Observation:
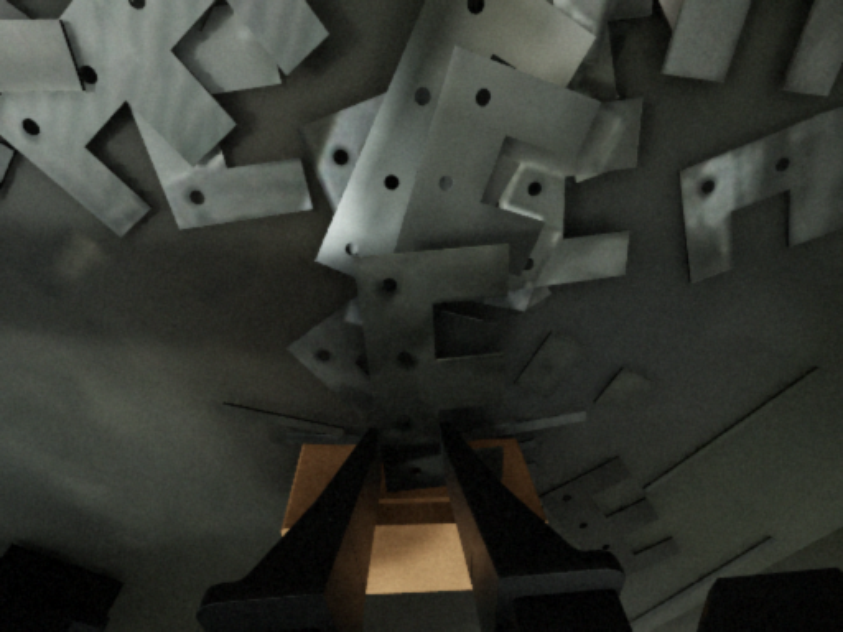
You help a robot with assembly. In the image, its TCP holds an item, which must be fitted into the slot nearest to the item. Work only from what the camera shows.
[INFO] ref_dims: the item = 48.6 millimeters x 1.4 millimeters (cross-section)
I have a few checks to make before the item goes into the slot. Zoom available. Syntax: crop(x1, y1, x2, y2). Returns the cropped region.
crop(270, 270, 610, 610)
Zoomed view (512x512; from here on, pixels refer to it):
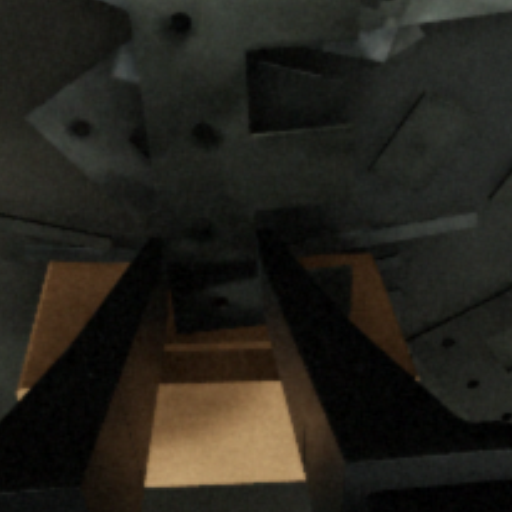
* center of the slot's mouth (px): [252, 345]
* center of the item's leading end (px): [263, 323]
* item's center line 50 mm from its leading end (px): [255, 176]
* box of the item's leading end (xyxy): [176, 311, 351, 334]
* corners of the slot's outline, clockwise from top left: [162, 344], [338, 339], [340, 346], [162, 351]
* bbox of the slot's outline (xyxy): [162, 339, 340, 351]
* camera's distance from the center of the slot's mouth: 19.4 cm
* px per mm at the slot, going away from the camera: 3.0
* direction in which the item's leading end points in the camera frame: [0.07, 0.89, 0.45]
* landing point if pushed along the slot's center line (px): [262, 339]
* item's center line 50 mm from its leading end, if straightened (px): [277, 176]

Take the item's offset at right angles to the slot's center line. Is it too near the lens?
No

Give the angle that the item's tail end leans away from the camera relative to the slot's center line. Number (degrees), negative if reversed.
-0.7

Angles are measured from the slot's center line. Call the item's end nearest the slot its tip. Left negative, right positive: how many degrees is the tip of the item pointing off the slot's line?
6.0°

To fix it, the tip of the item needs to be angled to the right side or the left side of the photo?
It needs to be angled to the left side.
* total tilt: 6.1°
